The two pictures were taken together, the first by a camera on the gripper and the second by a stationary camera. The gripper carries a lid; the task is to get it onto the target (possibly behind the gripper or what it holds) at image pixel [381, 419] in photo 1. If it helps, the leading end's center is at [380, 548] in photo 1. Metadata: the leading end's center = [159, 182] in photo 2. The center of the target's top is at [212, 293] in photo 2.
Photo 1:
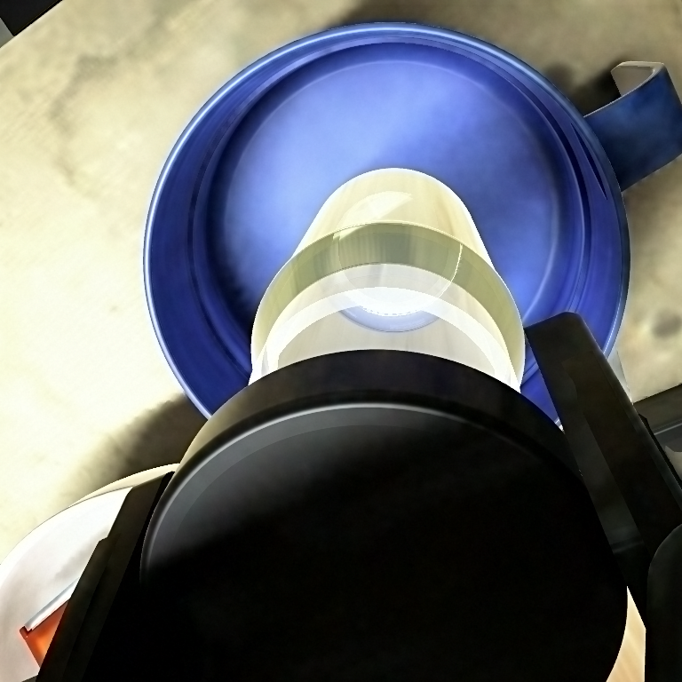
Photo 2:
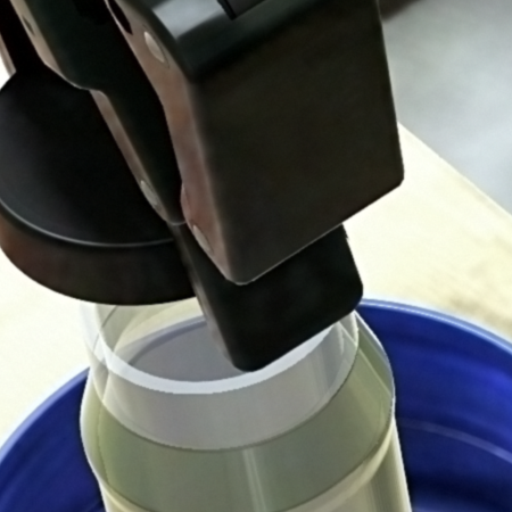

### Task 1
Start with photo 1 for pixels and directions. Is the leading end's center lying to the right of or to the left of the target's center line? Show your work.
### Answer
Leading end at [380, 548], target at [381, 419]
Gap along the axis ≈ 24.8 mm
Pushed straight on, it lands at [385, 444]
Its miss has a component of 5.3 px to the right
Scale that way ≈ 6.83 px/mm
Offset = 5.3 / 6.83 = 0.8 mm
So: Right
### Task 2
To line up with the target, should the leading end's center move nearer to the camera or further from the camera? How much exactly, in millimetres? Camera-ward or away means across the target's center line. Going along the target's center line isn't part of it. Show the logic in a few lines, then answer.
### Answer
Photo 1: leading end at [380, 548], target at [381, 419]
Photo 2: leading end at [159, 182], target at [212, 293]
Let g be the gap along the axis, d the offset away from photo 1's camera, and s the offset to the right in photo 1
s ≈ 0.8 mm
In photo 1 it looks 14.8 mm out along the axis: 0.45 g + 0.89 d - 0.01 s = 14.8
In photo 2 it looks 17.3 mm out along the axis: 0.71 g + 0.08 d - 0.7 s = 17.3
Solving: g = 24.7 mm, d = 4.2 mm
So: Nearer, 4.2 mm
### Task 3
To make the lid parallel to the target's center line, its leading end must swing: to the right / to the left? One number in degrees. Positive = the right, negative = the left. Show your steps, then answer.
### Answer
Leading end at [380, 548]
10 mm back along its center line: [376, 608]
If it were straight, that would be at [377, 607]
The difference has a component of 1.1 px to the left
At about 9.71 px/mm, that's 1.1 / 9.71 = 0.1 mm
Its tail end leans asin(0.1 / 10) = 1° that way, so its leading end points to the right
So: -1
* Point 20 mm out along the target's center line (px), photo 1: [376, 495]
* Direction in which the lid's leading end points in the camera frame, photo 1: [0.09, -0.36, 0.93]
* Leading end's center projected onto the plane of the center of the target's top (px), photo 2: [185, 300]
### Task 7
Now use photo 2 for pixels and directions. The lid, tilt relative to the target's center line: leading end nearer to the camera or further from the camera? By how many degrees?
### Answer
Nearer, 1 degree
